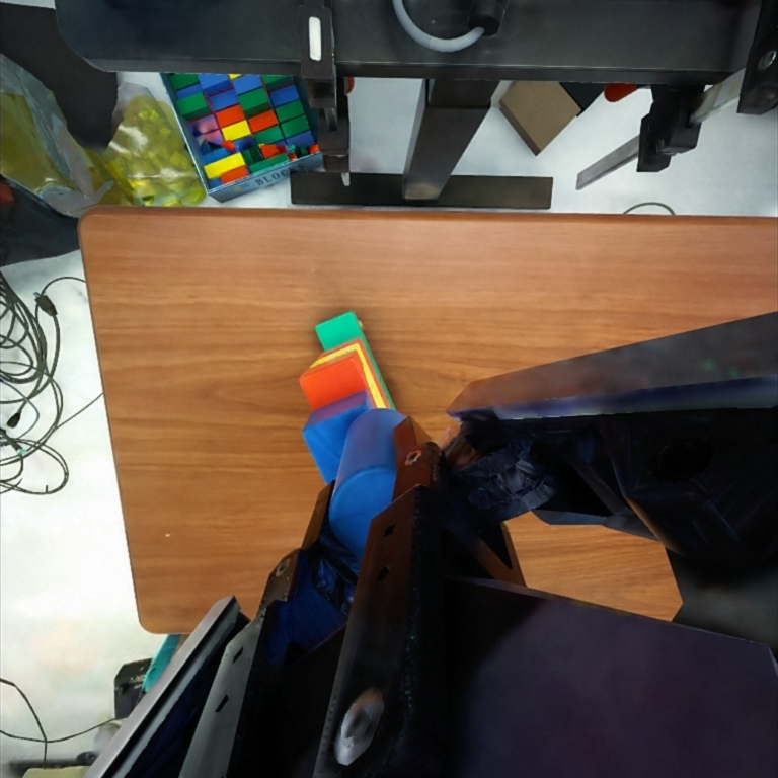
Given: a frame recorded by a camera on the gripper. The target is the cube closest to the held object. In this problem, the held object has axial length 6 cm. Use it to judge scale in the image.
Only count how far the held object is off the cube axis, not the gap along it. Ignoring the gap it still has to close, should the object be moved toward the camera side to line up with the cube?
No
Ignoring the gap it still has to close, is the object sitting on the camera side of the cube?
Yes
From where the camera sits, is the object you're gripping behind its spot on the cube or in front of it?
In front
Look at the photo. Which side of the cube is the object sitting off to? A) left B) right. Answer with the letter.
B
